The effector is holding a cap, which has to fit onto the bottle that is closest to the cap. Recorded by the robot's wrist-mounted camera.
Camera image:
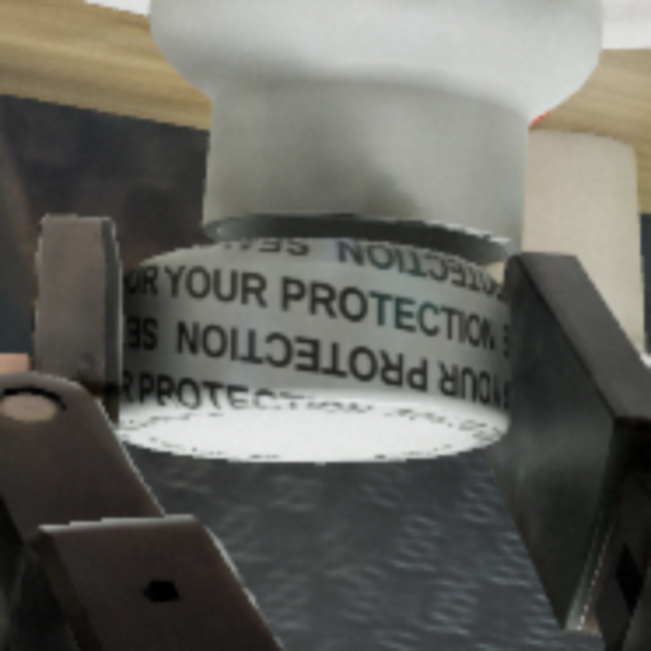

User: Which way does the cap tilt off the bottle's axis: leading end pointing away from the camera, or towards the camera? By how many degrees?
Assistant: 6 degrees away
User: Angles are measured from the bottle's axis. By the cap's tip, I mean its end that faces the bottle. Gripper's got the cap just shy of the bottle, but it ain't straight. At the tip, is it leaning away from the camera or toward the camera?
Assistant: Away
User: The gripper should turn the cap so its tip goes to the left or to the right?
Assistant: So the tip goes to the right.
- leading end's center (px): (308, 284)
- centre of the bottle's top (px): (362, 243)
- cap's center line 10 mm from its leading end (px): (307, 384)
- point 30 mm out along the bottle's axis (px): (336, 547)
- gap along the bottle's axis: 4 mm
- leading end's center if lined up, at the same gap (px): (358, 288)
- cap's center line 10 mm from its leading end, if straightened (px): (299, 385)
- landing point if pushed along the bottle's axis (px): (311, 239)
